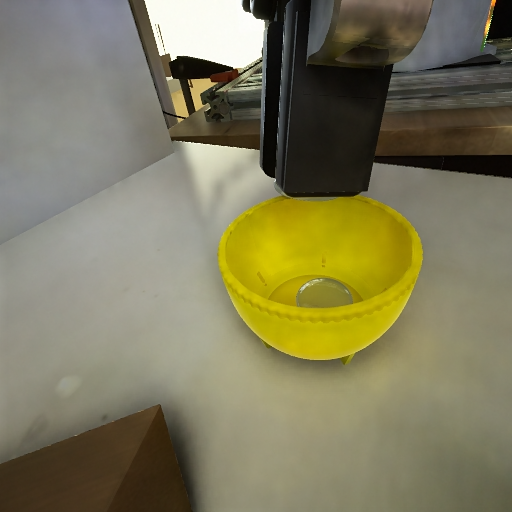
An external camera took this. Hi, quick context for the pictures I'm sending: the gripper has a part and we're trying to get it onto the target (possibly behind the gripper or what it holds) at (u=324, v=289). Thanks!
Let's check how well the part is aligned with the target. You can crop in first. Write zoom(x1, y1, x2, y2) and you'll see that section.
zoom(210, 110, 410, 310)
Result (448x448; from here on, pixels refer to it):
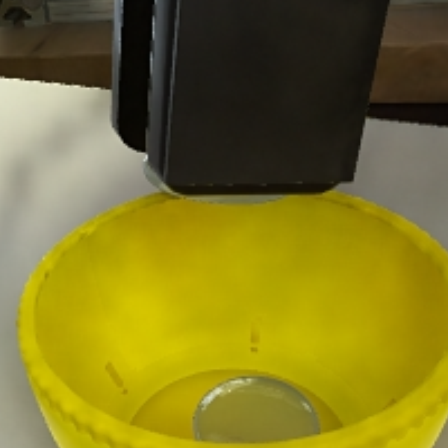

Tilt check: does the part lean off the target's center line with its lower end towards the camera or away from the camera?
Towards

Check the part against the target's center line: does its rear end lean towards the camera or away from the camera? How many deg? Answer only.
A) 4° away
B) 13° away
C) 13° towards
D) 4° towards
B

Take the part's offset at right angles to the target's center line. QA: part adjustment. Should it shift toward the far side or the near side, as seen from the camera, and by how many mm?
Near side, 3.6 mm

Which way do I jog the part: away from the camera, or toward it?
toward

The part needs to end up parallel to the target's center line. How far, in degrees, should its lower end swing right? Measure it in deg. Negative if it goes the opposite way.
8

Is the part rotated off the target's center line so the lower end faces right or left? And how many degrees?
Left, 8°

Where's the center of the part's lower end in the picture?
[220, 187]

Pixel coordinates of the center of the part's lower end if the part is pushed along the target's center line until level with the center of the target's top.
[224, 386]

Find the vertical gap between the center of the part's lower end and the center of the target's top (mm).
36.2 mm

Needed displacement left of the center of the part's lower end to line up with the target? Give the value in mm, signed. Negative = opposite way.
-5.0
